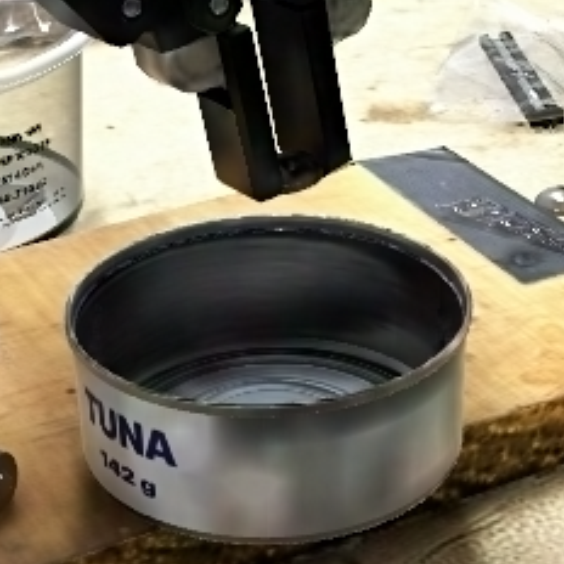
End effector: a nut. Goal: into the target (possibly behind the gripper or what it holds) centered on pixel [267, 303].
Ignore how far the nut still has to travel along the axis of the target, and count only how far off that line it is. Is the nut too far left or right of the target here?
right
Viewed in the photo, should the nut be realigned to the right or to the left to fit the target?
Left
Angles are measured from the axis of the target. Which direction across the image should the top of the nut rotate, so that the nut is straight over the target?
Right
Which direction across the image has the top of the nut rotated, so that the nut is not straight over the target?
Left
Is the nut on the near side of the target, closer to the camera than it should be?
No
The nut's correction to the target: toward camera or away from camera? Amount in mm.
Toward camera, 21.9 mm.
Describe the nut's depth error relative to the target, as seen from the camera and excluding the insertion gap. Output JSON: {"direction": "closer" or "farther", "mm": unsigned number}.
{"direction": "farther", "mm": 21.9}
